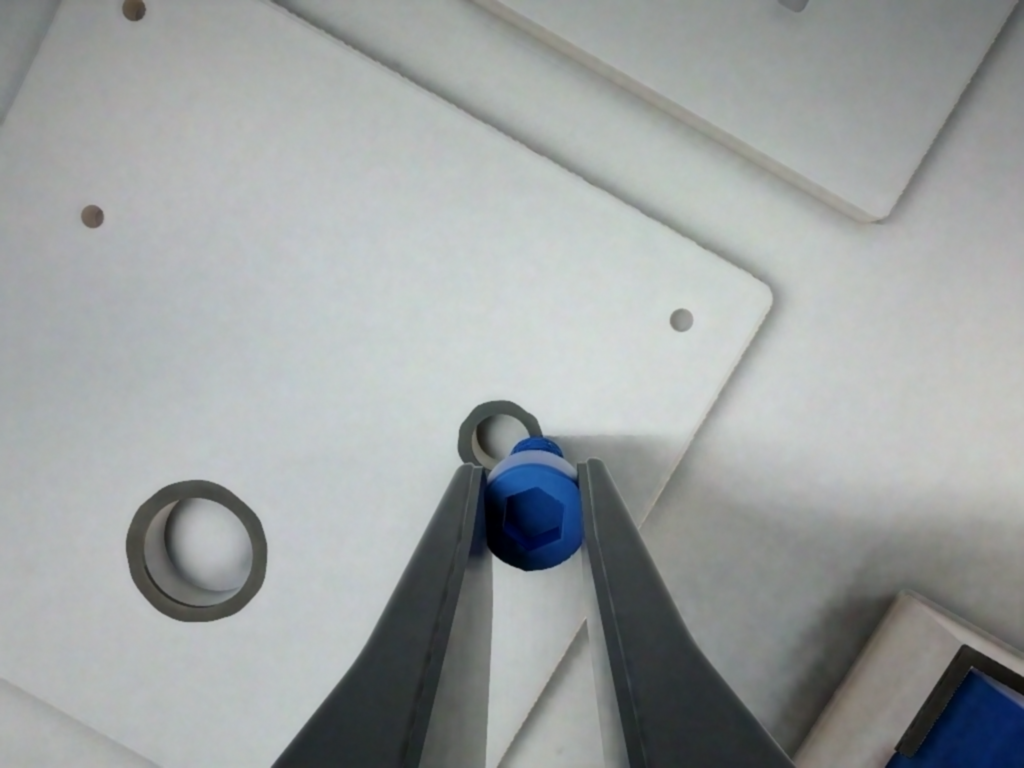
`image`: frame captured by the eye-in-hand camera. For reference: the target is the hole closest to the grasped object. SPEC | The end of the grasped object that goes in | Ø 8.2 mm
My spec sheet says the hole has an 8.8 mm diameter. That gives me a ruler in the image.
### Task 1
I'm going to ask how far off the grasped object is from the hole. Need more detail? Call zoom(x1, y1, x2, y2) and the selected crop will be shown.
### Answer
zoom(430, 390, 630, 590)
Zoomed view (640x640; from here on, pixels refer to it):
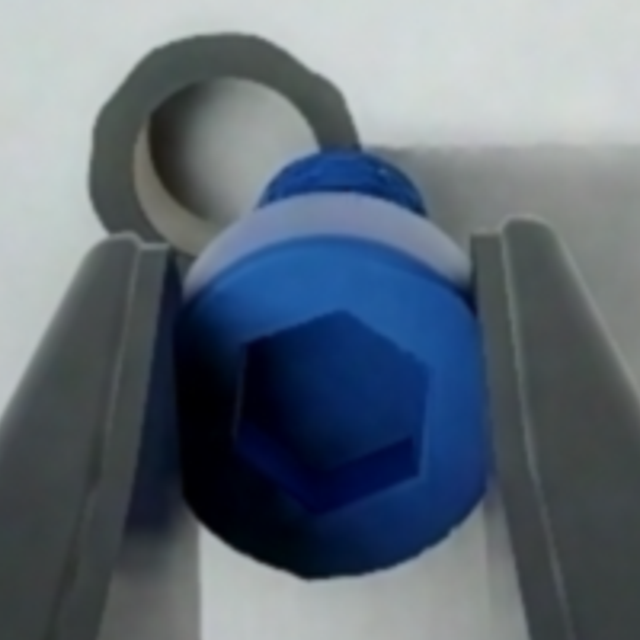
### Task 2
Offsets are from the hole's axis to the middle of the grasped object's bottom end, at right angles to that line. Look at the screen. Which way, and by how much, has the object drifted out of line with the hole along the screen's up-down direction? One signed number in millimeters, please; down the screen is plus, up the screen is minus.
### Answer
+3 mm
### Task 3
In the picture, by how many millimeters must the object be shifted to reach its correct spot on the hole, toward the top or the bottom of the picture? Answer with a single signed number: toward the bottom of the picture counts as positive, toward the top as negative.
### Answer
-3 mm
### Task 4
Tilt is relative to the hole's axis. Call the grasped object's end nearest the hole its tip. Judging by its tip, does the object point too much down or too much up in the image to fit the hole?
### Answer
up
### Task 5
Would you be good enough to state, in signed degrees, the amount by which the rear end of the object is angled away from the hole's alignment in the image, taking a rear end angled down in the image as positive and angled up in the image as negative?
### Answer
+2°
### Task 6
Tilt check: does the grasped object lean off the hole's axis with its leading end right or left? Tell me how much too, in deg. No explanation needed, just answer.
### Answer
0°
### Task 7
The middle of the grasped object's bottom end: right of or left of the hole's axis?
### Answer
Right
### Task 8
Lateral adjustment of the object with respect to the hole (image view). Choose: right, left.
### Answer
Left
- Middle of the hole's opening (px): [226, 172]
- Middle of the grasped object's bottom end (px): [340, 234]
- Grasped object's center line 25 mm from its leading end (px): [331, 386]
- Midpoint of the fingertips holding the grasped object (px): [310, 278]
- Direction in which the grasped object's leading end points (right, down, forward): [0.04, -0.14, 0.99]
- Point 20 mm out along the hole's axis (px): [199, 257]
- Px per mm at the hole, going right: 21.6
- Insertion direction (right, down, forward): [0.04, -0.10, 0.99]
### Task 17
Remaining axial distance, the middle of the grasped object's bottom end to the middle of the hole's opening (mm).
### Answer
Can't tell exactly when looking along the axis: roughly 0 to 10 mm. A look from the side would help.
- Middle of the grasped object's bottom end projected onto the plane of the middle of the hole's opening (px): [340, 229]
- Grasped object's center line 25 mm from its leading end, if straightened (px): [331, 361]
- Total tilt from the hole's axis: 2°
